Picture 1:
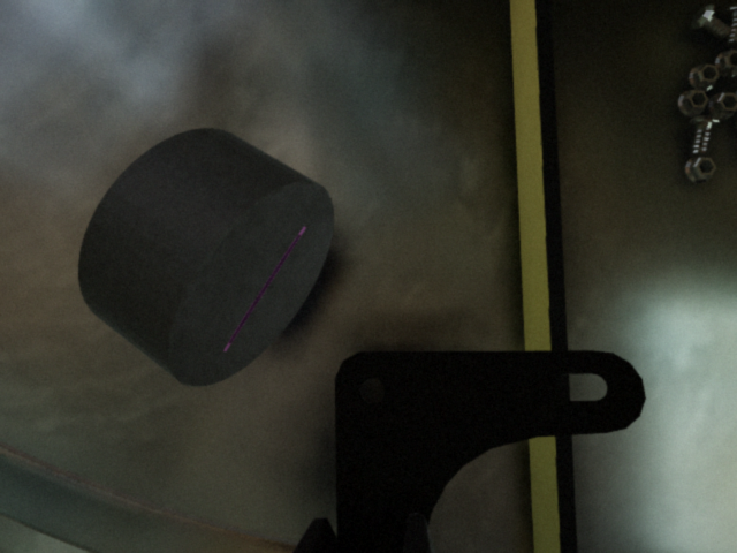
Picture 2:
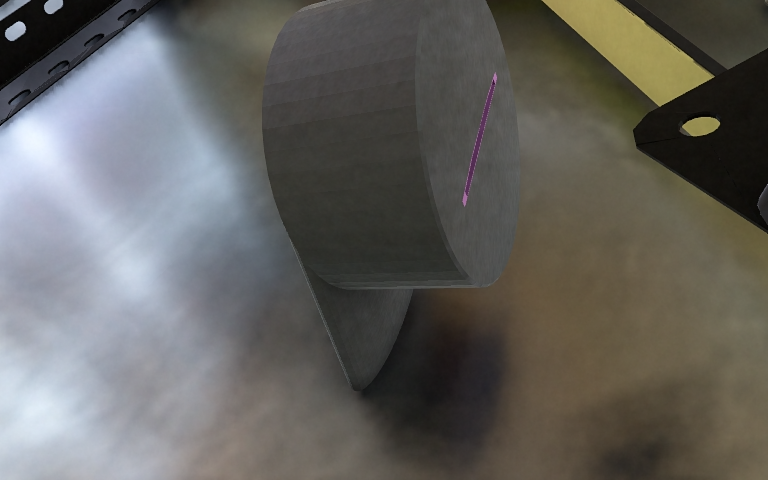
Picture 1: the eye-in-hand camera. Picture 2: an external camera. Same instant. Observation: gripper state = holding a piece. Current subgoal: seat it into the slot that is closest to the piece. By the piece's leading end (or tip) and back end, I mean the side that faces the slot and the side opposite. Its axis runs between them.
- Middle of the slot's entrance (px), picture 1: (264, 288)
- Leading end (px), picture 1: (343, 360)
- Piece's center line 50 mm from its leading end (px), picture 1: (488, 509)
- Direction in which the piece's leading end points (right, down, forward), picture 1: [-0.69, -0.63, 0.36]
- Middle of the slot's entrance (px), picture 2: (480, 132)
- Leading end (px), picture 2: (632, 130)
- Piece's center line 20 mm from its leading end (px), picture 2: (755, 121)
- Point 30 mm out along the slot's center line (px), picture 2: (631, 112)
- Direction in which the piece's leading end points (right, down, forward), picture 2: [-0.80, -0.03, 0.60]
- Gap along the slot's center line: 30 mm
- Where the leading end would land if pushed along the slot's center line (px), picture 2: (478, 149)
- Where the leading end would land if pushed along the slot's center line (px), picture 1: (257, 301)

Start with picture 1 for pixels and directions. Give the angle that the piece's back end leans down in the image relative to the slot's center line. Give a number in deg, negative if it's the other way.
11

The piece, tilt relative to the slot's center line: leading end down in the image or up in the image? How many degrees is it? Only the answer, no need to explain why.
Up, 11 degrees

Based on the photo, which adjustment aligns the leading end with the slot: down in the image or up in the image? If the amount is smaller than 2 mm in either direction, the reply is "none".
Up

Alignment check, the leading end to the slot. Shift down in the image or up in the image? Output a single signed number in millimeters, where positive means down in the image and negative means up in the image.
-4

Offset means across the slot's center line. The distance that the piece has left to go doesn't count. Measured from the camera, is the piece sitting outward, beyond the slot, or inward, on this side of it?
Outward

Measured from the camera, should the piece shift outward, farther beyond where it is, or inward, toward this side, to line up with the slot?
Inward

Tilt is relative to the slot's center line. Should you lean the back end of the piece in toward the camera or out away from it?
away
